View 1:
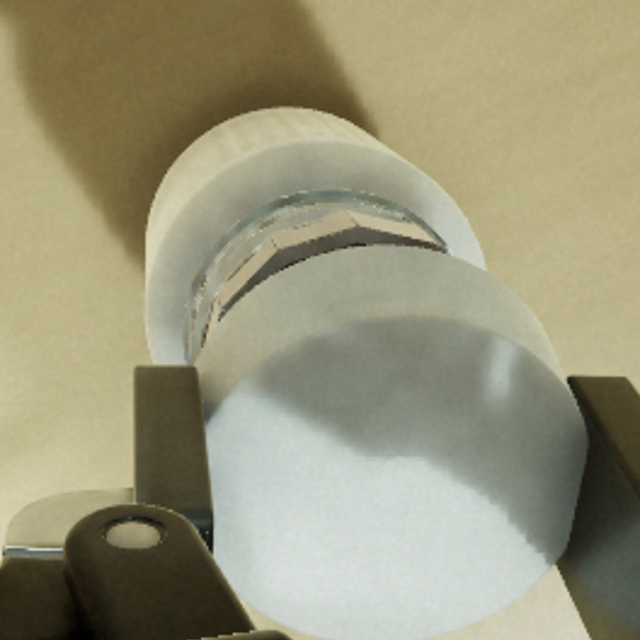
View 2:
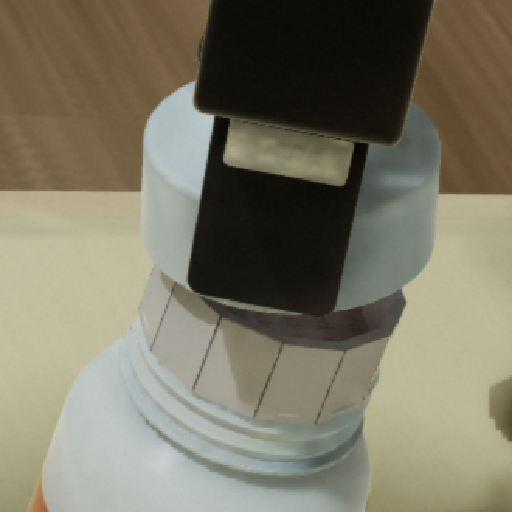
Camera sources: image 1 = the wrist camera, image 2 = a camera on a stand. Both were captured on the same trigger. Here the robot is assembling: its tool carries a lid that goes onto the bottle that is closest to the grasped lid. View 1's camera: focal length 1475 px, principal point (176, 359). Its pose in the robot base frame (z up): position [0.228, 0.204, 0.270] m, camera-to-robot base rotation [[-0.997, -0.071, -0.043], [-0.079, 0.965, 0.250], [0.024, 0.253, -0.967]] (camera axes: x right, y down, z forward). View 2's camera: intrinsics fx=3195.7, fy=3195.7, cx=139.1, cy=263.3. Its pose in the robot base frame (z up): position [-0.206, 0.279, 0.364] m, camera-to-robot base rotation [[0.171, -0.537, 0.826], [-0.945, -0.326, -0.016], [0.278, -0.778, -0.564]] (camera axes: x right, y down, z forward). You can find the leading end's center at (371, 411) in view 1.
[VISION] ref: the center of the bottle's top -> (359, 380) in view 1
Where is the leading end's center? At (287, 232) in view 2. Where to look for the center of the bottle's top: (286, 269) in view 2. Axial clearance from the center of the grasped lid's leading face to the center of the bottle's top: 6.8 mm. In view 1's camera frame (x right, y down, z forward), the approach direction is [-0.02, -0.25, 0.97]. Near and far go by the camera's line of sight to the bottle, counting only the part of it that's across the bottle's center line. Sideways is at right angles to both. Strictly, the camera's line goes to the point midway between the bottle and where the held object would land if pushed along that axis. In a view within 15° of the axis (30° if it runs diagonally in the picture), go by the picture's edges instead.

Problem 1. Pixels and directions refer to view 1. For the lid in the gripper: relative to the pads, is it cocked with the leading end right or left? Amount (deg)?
0 degrees
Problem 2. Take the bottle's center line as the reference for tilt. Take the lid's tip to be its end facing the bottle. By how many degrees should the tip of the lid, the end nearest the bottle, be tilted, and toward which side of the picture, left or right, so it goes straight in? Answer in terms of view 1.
8° to the left
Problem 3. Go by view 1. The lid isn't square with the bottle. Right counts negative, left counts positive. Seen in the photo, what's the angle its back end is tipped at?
8°
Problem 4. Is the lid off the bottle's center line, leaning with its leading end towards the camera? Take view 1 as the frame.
Yes
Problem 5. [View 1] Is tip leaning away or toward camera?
toward
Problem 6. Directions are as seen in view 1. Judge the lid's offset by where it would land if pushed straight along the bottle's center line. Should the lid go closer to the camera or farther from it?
Closer
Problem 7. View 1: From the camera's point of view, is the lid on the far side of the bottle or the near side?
The far side
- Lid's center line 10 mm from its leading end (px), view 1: (382, 458)
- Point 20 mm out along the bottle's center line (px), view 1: (385, 428)
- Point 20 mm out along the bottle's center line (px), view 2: (327, 164)
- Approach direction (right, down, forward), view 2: [-0.28, 0.78, 0.56]
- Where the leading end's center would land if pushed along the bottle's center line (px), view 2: (273, 267)
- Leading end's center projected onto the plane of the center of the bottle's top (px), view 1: (362, 395)
